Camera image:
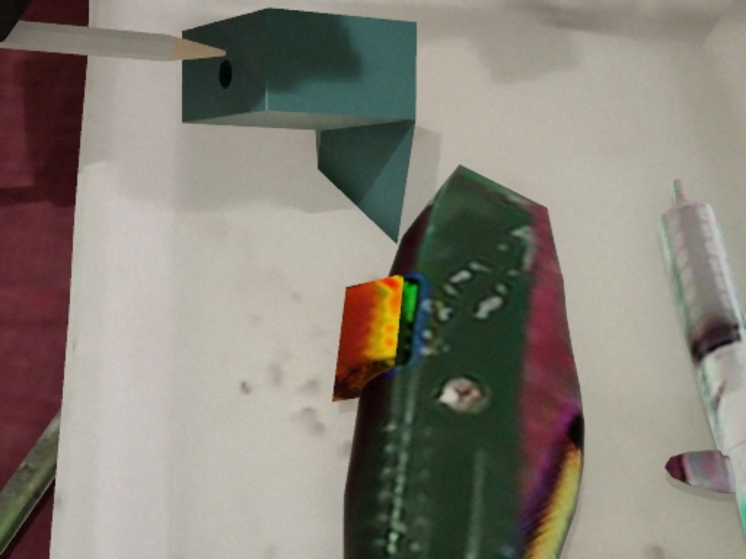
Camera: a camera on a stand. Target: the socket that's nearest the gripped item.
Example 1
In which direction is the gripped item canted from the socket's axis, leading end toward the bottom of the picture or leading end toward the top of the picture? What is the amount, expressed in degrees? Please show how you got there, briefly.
Leading end at [224, 53]
30 mm back along its center line: [102, 42]
If it were straight, that would be at [103, 43]
The difference has a component of 1.1 px toward the top of the picture
At about 4.54 px/mm, that's 1.1 / 4.54 = 0.2 mm
Its back end leans asin(0.2 / 30) = 0° that way
Answer: 0°
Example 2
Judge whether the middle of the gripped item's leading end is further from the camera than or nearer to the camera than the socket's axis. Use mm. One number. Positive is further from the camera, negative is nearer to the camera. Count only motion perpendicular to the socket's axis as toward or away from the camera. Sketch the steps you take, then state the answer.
Leading end at [224, 53], socket at [225, 74]
Gap along the axis ≈ 2.5 mm
Pushed straight in, it lands at [234, 54]
Its miss has a component of 7.6 px nearer to the camera
Scale that way ≈ 1.9 px/mm
Offset = 7.6 / 1.9 = 4.0 mm
Answer: -4.0
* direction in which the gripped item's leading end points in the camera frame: [0.85, 0.00, 0.52]
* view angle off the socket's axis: 64°
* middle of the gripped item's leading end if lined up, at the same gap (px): [215, 73]
